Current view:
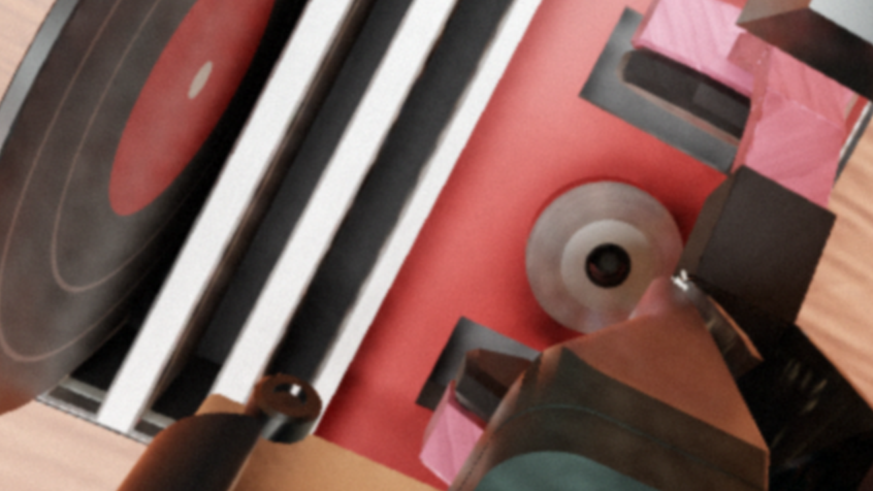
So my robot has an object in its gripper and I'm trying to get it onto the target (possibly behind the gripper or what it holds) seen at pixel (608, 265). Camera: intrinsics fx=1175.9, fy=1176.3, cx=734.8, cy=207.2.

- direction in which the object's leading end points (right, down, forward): [-0.20, -0.10, 0.97]
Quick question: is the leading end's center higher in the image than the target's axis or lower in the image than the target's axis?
higher
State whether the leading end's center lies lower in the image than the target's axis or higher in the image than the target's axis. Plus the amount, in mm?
5.8 mm higher
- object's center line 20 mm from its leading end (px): (635,261)
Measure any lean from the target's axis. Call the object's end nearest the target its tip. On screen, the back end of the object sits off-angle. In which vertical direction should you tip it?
Down
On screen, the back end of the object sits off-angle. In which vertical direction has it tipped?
Up
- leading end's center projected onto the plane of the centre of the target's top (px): (621,241)
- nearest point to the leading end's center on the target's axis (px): (611,273)
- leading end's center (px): (625,248)
